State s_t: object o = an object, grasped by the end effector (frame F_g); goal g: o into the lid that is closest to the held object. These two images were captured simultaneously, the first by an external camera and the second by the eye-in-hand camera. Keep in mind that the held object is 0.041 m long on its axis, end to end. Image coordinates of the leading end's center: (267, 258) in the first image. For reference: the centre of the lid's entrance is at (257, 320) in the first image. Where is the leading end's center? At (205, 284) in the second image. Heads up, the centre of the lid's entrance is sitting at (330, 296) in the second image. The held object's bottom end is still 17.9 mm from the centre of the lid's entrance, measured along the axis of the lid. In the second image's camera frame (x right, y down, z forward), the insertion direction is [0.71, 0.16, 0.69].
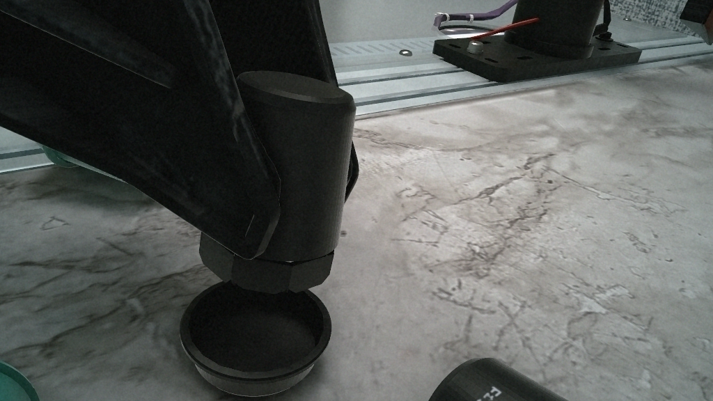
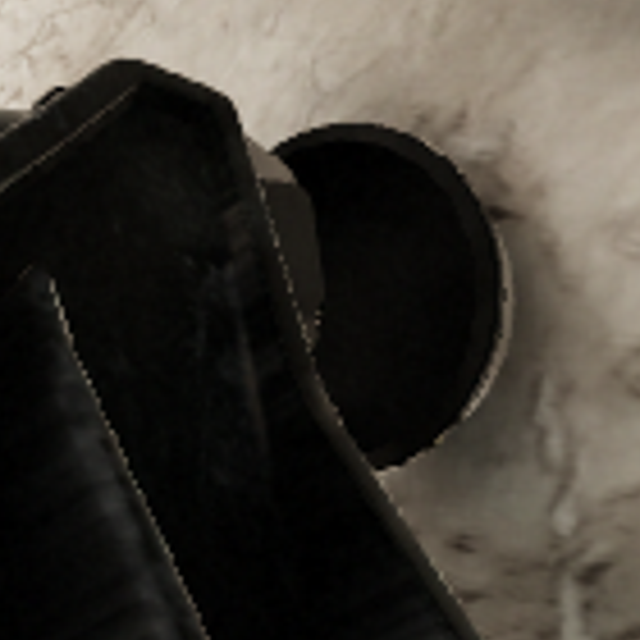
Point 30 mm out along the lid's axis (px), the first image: (263, 217)
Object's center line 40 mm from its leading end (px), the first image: (297, 88)
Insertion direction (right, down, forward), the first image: [-0.13, 0.86, 0.50]
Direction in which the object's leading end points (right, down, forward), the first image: [-0.21, 0.91, 0.37]
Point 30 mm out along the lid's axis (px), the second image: (139, 260)
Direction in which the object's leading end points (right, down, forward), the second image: [0.81, 0.08, 0.58]
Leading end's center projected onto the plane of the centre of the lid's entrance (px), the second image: (313, 303)
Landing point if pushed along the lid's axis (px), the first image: (263, 316)
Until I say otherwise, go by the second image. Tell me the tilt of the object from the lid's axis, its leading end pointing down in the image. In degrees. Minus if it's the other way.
-5.1
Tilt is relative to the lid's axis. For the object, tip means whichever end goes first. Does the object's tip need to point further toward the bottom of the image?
Yes
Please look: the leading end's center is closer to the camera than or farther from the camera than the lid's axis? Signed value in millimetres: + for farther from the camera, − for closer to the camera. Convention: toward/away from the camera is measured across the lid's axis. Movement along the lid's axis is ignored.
+1.9
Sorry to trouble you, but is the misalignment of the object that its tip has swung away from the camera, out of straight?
No
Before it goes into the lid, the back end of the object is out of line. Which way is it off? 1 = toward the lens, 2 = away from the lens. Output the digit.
2
